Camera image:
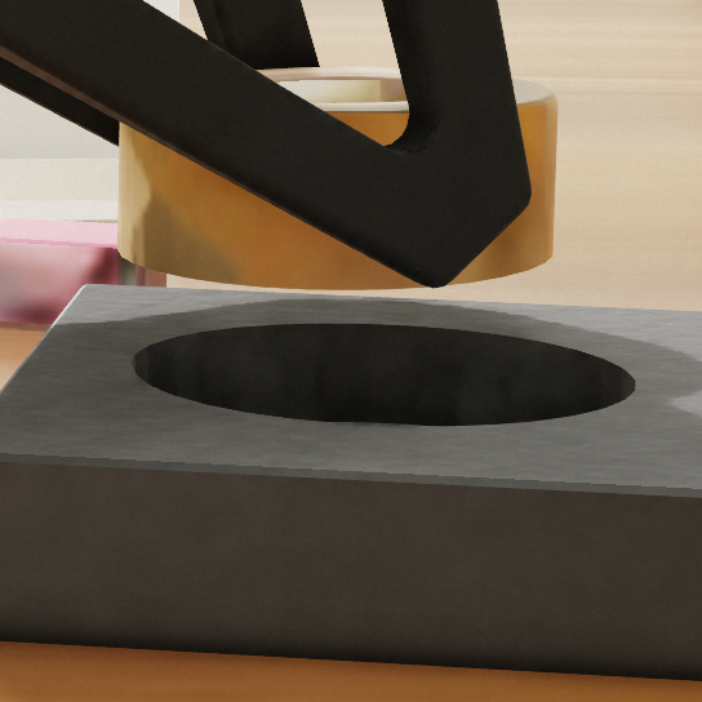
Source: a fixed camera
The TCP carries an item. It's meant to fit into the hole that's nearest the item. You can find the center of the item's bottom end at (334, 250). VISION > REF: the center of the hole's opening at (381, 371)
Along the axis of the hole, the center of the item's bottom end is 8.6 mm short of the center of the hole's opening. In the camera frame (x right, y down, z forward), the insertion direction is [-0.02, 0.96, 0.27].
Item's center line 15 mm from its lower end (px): (334, 111)
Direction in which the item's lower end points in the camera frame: [0.01, 0.96, 0.28]
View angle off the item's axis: 79 degrees
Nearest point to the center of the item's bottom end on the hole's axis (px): (384, 288)
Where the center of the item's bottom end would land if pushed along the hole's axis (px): (331, 329)
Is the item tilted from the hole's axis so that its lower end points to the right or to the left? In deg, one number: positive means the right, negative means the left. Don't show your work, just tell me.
+2
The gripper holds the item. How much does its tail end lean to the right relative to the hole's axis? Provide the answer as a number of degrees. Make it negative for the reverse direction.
-2
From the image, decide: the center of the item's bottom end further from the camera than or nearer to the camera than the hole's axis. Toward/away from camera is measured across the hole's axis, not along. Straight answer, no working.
Further
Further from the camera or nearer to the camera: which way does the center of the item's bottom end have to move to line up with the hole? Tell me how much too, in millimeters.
Nearer, 20 mm
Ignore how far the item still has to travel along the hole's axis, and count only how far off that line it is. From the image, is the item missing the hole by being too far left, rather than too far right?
Yes
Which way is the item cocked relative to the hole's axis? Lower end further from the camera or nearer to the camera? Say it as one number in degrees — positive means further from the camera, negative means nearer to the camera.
+1
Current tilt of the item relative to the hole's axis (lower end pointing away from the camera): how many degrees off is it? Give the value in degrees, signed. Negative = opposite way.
+1
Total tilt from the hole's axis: 2 degrees
